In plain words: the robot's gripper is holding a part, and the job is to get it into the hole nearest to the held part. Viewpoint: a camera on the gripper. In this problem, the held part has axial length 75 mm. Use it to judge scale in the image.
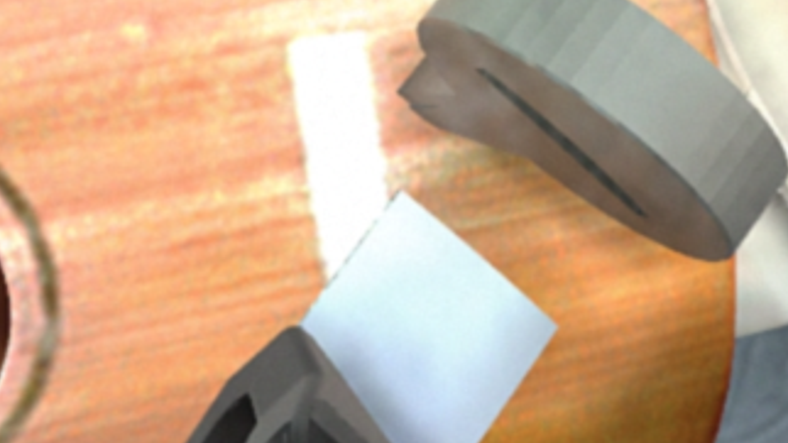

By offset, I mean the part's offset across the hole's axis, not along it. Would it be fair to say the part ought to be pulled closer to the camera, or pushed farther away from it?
pushed

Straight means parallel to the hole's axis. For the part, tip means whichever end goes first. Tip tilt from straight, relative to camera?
4° away from the camera.

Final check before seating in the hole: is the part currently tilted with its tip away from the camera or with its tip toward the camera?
It is tilted with its tip 4° away from the camera.

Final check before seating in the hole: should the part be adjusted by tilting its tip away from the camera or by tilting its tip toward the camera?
It should be adjusted by tilting its tip 4° toward the camera.
